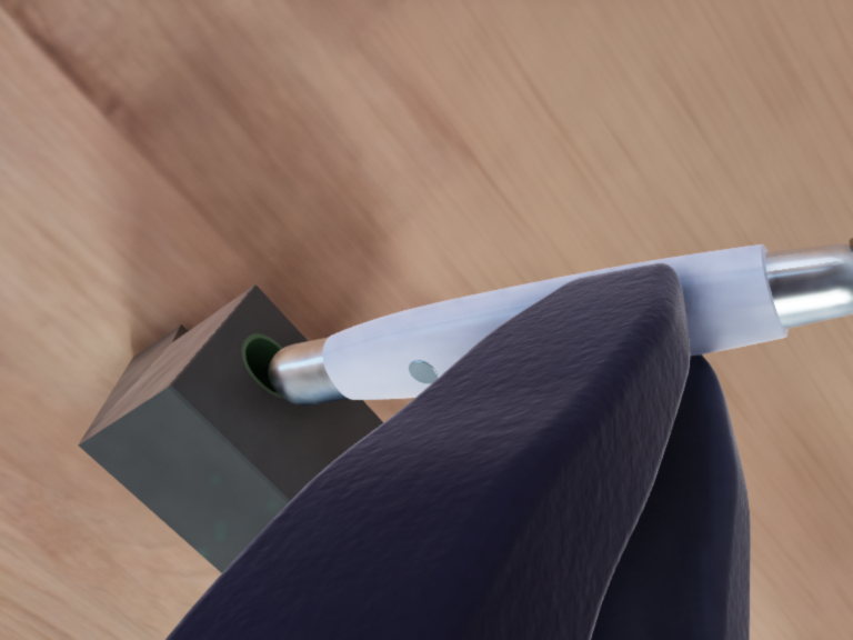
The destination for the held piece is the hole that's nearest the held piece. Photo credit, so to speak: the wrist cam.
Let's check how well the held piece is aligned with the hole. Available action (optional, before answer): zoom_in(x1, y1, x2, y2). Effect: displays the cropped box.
zoom_in(150, 240, 480, 570)
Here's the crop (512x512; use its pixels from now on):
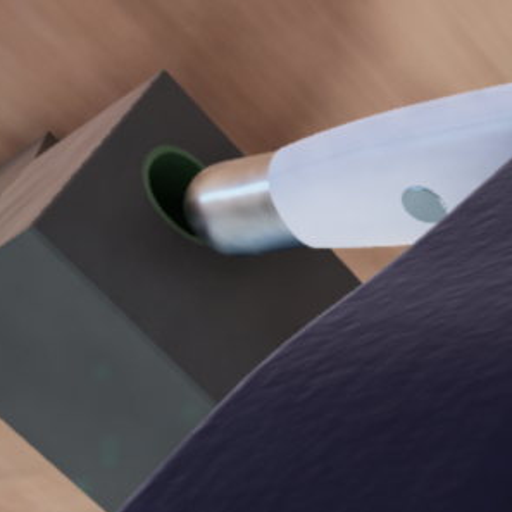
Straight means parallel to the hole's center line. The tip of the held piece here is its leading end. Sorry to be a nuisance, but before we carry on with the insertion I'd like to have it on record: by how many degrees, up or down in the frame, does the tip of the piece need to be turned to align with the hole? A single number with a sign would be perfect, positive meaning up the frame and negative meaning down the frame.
-14°
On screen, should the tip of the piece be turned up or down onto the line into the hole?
down
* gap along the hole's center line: 7.6 mm
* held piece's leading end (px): (196, 216)
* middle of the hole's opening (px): (188, 196)
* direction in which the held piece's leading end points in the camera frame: [-0.82, 0.18, 0.54]
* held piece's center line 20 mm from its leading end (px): (317, 192)
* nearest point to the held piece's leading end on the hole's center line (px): (224, 174)
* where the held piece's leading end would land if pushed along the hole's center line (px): (159, 238)
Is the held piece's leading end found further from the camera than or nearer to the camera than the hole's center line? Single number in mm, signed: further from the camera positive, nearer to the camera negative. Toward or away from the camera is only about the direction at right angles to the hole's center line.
-8.7
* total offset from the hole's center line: 9.1 mm
